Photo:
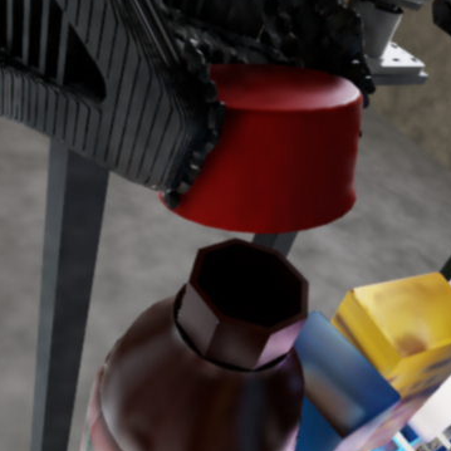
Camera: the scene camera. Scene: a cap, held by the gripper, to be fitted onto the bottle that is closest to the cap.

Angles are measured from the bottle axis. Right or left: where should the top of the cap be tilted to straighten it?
right
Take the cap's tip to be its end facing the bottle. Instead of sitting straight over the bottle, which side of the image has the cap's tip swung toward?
Right
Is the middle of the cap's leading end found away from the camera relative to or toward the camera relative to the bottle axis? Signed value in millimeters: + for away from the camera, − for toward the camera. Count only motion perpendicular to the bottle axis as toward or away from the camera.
-5.1
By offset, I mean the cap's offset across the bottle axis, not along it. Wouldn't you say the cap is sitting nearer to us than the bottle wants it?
Yes
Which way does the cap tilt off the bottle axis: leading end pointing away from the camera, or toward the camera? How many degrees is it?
8° toward
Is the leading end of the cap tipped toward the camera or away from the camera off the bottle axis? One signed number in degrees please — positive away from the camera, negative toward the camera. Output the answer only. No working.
-8
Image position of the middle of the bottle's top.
(253, 283)
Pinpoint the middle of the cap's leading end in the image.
(256, 186)
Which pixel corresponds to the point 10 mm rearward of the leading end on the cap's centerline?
(259, 123)
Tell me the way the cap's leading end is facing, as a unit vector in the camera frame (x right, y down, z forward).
[-0.04, 0.88, 0.48]
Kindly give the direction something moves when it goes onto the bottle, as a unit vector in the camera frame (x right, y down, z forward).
[-0.30, 0.73, 0.61]
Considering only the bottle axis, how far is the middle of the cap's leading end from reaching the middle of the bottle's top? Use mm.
24.1 mm
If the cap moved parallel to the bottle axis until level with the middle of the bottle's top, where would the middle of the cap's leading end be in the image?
(217, 289)
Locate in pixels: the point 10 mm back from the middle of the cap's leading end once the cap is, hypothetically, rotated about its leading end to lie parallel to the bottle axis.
(277, 131)
